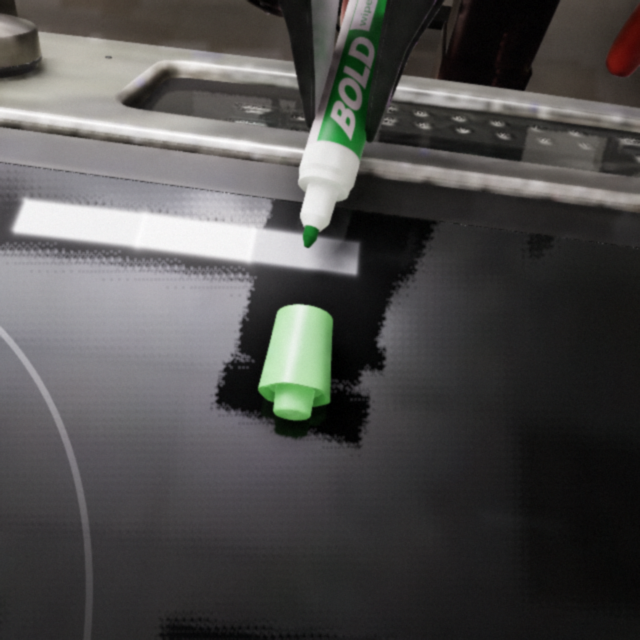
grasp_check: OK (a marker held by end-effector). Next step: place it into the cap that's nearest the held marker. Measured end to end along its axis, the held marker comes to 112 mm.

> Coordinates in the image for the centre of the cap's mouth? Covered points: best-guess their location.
[304, 317]

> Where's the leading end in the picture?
[306, 247]

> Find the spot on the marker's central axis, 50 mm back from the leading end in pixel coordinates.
[348, 101]

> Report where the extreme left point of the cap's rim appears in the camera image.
[279, 314]

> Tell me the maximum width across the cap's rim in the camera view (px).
51 px

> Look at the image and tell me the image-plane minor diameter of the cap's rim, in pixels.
22 px

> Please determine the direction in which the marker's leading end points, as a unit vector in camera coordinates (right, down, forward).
[-0.25, 0.95, -0.20]

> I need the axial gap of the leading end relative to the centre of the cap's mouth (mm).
23.8 mm

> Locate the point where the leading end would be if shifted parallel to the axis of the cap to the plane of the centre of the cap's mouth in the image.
[296, 318]

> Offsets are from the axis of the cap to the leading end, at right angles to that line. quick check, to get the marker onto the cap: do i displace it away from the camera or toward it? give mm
toward the camera, 1.2 mm

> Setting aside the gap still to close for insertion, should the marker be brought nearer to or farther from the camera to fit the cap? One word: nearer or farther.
nearer

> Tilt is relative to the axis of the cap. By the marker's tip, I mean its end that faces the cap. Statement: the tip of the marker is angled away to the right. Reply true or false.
false

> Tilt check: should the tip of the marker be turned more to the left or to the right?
right

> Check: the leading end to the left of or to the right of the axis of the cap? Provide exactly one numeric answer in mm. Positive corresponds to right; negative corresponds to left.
-2.2

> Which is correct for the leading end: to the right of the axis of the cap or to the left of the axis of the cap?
Left

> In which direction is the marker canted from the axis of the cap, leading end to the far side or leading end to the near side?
Far side

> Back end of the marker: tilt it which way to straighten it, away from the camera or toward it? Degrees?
Away from the camera, 15°

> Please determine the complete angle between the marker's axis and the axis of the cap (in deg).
16°
